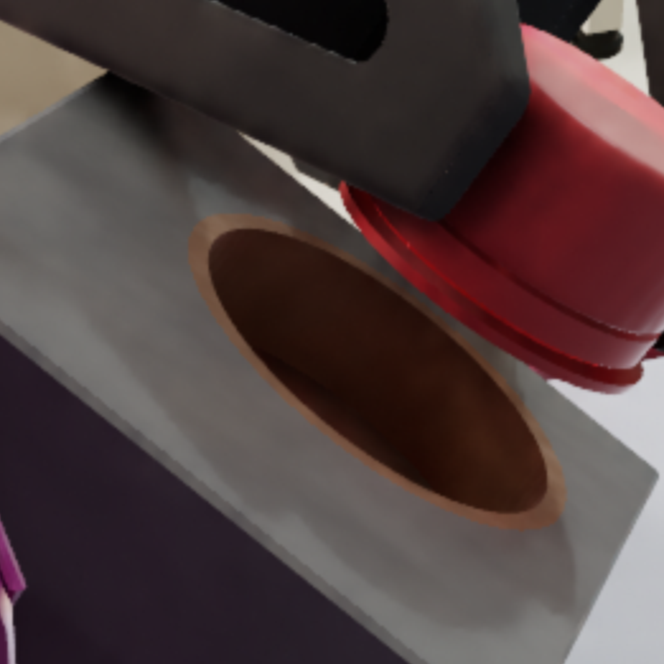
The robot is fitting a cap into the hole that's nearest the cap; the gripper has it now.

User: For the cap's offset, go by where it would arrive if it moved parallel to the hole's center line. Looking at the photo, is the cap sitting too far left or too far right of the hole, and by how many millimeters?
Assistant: Too far right, 2.8 mm
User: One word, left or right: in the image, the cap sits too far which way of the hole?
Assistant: right
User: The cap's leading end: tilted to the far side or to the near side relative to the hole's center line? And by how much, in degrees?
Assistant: Near side, 3.1 degrees
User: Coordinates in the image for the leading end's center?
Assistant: (485, 286)
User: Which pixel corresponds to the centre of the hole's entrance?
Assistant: (380, 367)
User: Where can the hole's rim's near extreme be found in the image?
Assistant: (331, 427)
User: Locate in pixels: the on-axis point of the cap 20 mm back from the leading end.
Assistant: (612, 111)
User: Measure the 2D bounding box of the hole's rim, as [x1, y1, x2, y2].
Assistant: [209, 228, 547, 512]
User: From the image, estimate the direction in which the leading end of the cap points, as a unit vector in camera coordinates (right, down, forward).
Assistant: [-0.56, 0.77, 0.31]
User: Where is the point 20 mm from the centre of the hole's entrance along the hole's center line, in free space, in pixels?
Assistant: (510, 205)
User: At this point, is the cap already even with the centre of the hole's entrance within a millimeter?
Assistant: No
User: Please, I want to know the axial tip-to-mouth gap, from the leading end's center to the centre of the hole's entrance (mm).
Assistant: 12.6 mm
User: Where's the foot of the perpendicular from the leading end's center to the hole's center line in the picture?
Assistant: (461, 266)
